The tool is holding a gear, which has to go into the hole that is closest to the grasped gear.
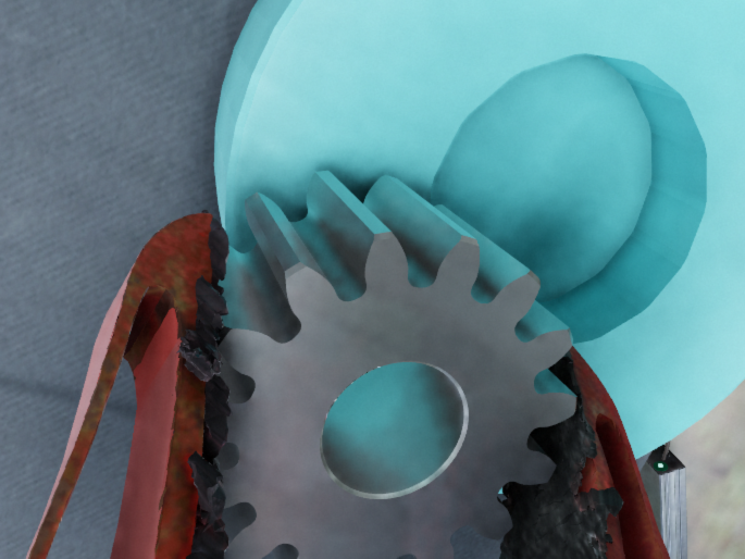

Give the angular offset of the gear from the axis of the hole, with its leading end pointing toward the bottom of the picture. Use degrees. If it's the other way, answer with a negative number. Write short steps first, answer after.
Leading end at (334, 328)
20 mm back along its center line: (380, 405)
If it were straight, that would be at (369, 410)
The difference has a component of 3.2 px toward the top of the picture
At about 8.04 px/mm, that's 3.2 / 8.04 = 0.4 mm
Its tail end leans asin(0.4 / 20) = 1° that way, so its leading end points toward the bottom of the picture
=> 1

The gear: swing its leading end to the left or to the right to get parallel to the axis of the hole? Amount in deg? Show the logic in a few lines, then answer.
Leading end at (334, 328)
20 mm back along its center line: (380, 405)
If it were straight, that would be at (369, 410)
The difference has a component of 11.6 px to the right
At about 9.21 px/mm, that's 11.6 / 9.21 = 1.3 mm
Its tail end leans asin(1.3 / 20) = 4° that way, so its leading end points to the left
=> right, 4°

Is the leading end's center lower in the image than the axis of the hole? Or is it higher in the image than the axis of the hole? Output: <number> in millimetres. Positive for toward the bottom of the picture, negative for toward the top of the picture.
10.7
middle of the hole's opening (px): (573, 210)
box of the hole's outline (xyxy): [427, 54, 706, 348]
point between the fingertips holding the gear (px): (375, 309)
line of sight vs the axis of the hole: 33°
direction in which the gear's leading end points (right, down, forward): [-0.34, -0.32, 0.89]
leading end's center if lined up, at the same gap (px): (595, 224)
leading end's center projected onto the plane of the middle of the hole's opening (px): (326, 308)
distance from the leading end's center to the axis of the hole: 38.0 mm
